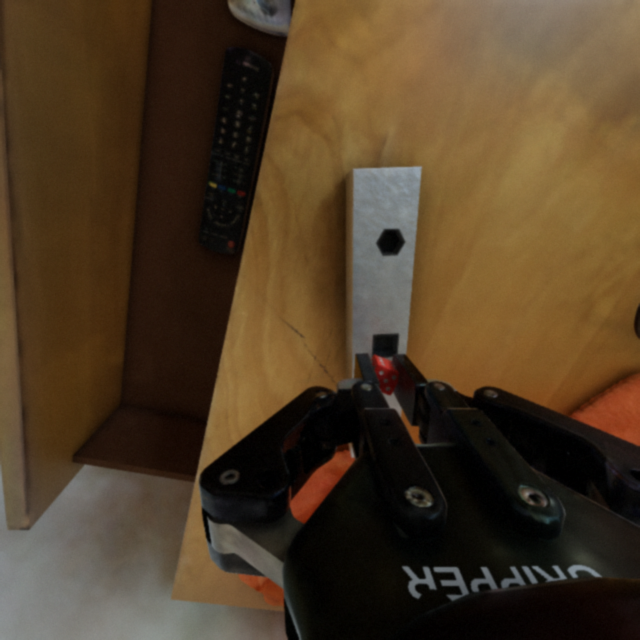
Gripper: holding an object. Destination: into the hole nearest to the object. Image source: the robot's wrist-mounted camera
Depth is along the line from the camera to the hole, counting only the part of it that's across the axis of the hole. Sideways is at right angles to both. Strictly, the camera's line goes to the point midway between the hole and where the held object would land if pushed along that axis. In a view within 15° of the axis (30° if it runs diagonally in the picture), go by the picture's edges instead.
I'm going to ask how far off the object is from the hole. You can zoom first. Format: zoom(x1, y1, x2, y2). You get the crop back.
zoom(340, 310, 440, 410)
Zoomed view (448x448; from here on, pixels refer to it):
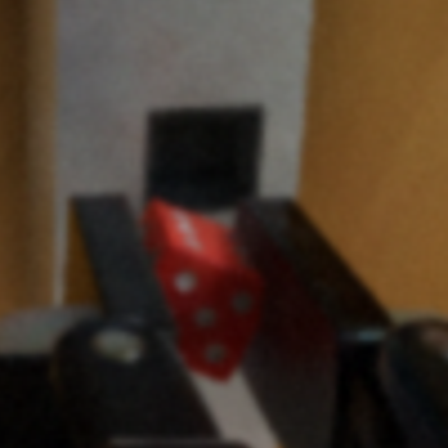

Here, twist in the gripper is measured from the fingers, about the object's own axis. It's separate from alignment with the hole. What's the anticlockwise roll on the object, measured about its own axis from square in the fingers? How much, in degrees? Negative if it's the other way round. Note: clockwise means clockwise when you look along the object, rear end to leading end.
-22

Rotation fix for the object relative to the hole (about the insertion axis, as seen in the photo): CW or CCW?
CCW

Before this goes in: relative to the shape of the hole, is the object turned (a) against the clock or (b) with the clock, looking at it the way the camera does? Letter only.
b

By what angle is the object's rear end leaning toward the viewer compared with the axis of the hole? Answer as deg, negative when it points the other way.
+5

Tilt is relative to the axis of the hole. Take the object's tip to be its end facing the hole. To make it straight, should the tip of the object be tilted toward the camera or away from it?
The tip should be tilted 5° toward the camera.

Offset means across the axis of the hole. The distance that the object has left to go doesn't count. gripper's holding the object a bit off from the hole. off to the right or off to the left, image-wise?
to the left

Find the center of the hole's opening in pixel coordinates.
[203, 161]

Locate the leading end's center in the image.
[177, 263]

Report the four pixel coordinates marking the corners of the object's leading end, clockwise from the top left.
[151, 196], [252, 235], [202, 327], [103, 290]

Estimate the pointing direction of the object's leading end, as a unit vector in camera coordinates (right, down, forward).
[0.00, -0.29, 0.96]

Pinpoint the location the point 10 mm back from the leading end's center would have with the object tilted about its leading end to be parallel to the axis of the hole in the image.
[197, 305]

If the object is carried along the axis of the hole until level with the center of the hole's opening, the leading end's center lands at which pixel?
[142, 190]

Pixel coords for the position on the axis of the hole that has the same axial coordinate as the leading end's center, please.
[245, 231]
